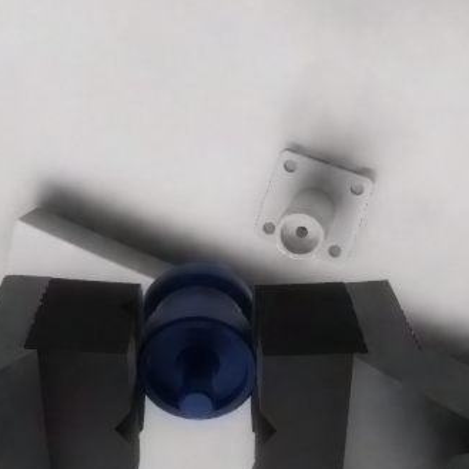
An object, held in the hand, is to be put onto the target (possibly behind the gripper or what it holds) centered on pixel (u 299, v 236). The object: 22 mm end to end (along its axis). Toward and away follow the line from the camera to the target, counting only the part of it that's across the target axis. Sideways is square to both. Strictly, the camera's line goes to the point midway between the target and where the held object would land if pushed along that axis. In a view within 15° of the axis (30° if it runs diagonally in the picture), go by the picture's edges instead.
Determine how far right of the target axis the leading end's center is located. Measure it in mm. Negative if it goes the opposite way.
-6.5
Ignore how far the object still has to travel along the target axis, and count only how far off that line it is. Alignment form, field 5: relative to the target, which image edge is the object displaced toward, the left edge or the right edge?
Left edge
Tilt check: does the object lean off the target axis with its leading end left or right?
left
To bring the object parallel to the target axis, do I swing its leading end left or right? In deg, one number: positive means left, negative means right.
-13
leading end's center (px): (199,313)
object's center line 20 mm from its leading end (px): (197,393)
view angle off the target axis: 21°
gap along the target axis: 32.9 mm
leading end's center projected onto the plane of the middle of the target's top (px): (254,232)
